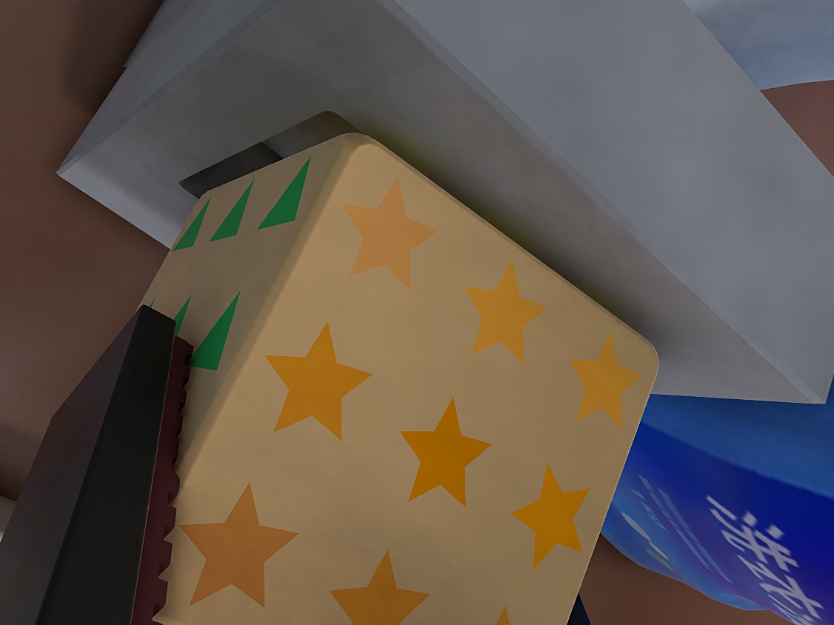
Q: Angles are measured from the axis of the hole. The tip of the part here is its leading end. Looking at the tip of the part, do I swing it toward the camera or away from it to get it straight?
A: Away
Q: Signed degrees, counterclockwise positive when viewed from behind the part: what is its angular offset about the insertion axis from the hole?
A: +2.0
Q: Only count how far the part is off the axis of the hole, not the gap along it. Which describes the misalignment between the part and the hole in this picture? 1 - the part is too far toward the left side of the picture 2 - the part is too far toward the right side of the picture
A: 2
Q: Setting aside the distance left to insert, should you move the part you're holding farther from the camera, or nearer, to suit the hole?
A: Farther
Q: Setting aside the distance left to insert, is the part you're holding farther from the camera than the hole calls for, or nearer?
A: Nearer
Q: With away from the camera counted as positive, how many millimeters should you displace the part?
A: 10.2 mm
